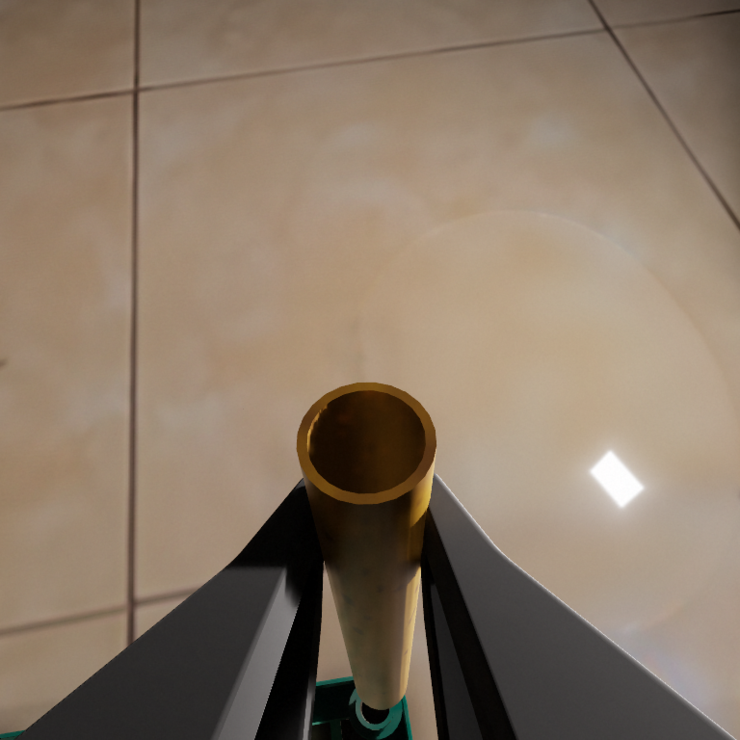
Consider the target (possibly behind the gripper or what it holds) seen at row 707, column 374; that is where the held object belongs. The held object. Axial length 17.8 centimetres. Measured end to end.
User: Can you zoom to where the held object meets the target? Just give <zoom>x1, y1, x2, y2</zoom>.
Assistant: <zoom>320, 590, 470, 740</zoom>
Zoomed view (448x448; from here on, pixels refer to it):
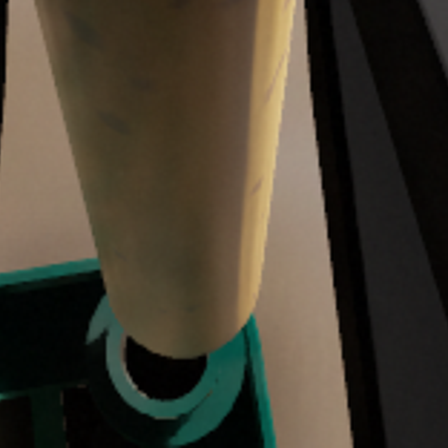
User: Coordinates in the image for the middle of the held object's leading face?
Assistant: [182, 269]
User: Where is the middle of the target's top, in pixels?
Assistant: [163, 350]
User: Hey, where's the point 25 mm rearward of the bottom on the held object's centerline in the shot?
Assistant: [179, 228]
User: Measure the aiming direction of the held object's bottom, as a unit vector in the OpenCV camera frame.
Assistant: [0.03, 0.59, 0.80]
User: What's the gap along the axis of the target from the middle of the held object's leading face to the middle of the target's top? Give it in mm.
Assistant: Unclear from nearly end-on: probably 5 to 34 mm. A look from the side would help.
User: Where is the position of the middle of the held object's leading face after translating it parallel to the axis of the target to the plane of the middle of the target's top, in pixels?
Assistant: [182, 279]
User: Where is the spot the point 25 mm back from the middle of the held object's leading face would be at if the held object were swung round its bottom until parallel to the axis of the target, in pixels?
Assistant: [181, 256]
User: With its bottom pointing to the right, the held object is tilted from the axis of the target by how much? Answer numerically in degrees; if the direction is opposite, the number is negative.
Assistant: 0
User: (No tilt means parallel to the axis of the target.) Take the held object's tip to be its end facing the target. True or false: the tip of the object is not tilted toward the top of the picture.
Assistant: True
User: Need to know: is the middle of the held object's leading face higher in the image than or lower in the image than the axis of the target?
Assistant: Higher
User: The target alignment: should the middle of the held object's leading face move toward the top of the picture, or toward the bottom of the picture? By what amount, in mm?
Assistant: 8.4 mm down
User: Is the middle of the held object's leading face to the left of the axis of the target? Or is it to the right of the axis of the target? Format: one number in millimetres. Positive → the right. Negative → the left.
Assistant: +2.6
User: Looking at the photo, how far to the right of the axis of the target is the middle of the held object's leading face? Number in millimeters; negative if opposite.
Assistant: +2.6
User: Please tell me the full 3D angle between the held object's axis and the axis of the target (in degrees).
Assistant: 7
